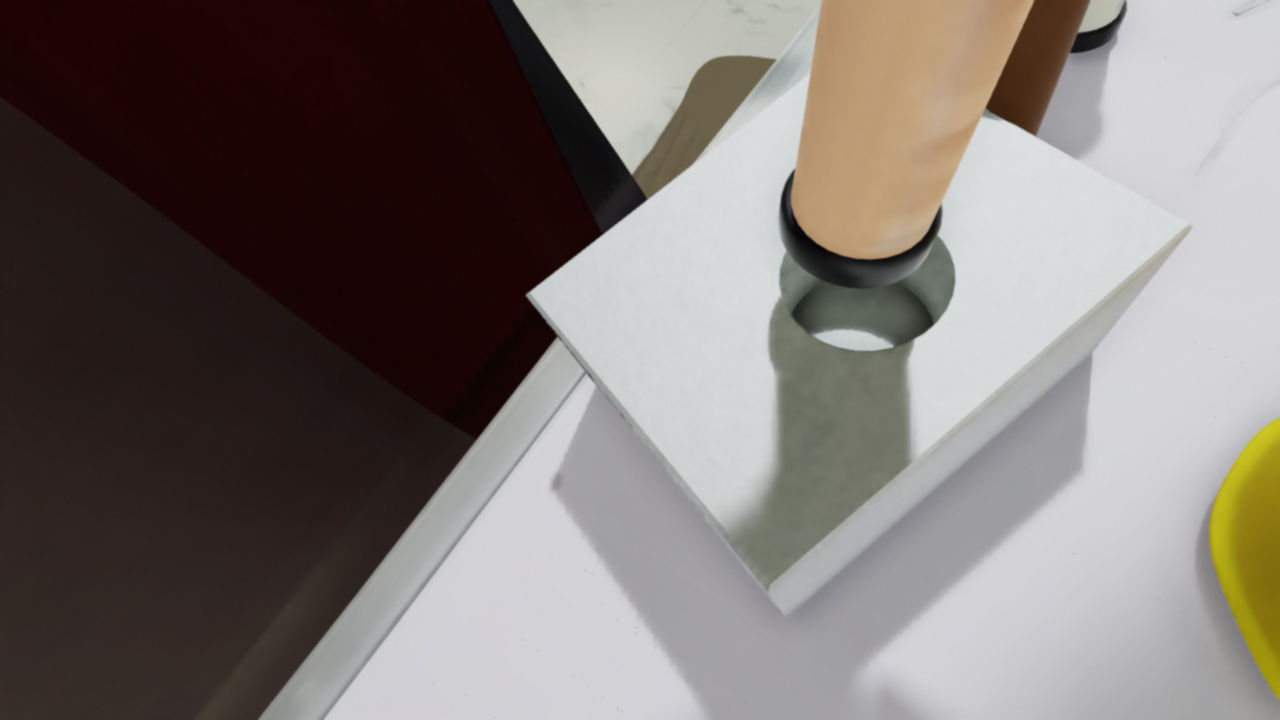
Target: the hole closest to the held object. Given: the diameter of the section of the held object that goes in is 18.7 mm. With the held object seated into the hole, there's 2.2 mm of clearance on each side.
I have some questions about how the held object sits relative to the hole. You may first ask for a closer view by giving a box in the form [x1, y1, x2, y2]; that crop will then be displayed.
[560, 0, 1170, 610]
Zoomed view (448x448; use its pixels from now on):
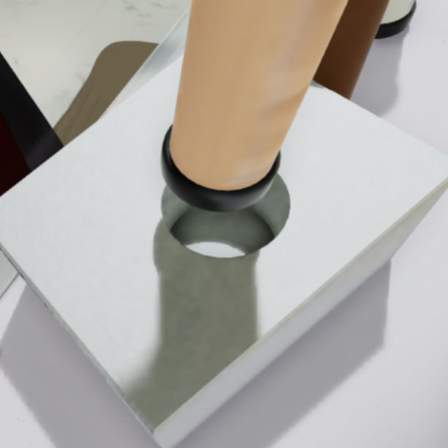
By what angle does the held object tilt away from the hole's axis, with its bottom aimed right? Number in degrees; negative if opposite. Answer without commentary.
-10
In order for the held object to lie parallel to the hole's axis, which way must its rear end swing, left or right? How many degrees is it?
10 degrees left
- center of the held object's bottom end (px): [215, 166]
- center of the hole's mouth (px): [223, 202]
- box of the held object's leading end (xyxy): [159, 123, 273, 213]
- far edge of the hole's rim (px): [226, 152]
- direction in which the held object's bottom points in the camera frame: [0.07, 0.43, 0.90]
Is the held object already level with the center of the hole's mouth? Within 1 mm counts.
no
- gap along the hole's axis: 11.5 mm
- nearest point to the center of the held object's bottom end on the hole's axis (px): [226, 165]
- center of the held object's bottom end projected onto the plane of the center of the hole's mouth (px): [213, 203]
